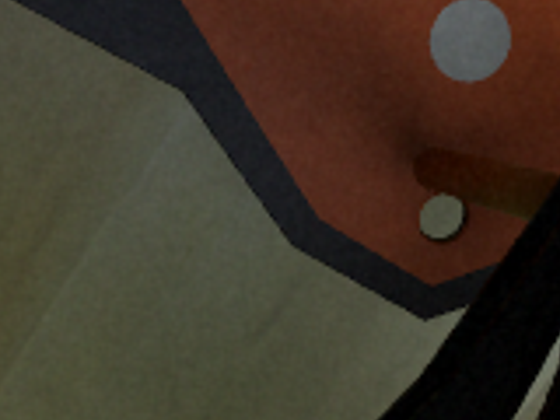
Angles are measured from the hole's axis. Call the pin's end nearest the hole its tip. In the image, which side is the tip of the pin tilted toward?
Left

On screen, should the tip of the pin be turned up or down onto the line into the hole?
up

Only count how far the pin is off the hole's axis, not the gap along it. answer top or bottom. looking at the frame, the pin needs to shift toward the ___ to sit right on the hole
bottom

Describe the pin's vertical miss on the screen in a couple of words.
Too far up

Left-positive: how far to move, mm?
-3.6 mm

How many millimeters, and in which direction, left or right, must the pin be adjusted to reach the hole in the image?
3.6 mm, right
